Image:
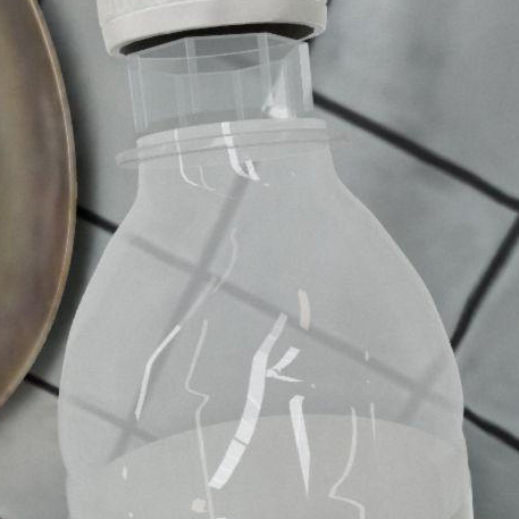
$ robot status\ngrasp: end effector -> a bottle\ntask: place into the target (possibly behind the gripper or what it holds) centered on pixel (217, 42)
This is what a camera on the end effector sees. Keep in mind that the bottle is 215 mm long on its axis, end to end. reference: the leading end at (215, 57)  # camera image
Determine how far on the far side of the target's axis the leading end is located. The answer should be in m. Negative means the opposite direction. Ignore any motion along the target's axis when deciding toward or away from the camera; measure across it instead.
-0.0016
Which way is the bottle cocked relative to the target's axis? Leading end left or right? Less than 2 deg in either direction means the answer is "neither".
neither
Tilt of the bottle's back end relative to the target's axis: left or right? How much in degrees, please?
1 deg left
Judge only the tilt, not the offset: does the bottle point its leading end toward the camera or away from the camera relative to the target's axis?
Away
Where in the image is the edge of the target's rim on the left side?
(119, 53)
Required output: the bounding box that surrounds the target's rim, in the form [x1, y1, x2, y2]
[119, 23, 313, 58]
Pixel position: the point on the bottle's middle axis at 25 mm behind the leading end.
(235, 246)
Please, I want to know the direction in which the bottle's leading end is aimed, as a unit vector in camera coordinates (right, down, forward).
[-0.10, -0.98, -0.15]
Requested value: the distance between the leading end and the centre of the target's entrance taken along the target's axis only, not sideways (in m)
0.0020
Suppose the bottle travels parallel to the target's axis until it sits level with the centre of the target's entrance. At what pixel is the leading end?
(213, 41)
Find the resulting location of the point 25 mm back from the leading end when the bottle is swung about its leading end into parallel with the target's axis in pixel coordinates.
(237, 244)
